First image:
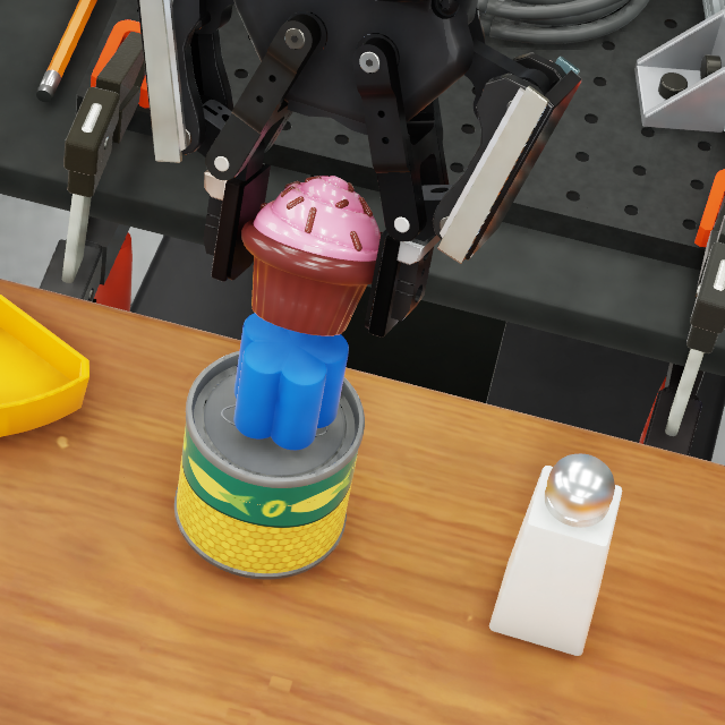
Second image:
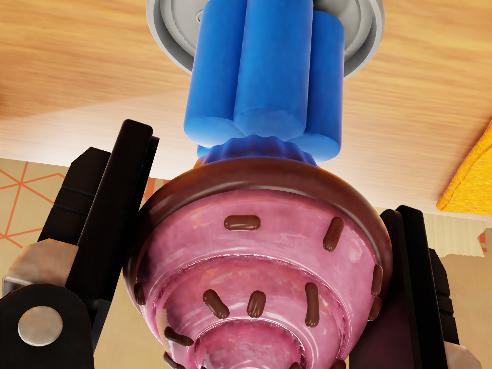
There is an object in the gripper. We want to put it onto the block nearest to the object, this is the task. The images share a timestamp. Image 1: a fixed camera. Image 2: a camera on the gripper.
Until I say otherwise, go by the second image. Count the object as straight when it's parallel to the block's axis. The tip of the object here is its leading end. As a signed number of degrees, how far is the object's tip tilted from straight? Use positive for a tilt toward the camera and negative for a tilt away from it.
-32°
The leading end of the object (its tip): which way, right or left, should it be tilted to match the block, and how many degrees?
Right, 4°
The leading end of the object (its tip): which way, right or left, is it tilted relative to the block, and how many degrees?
Left, 4°
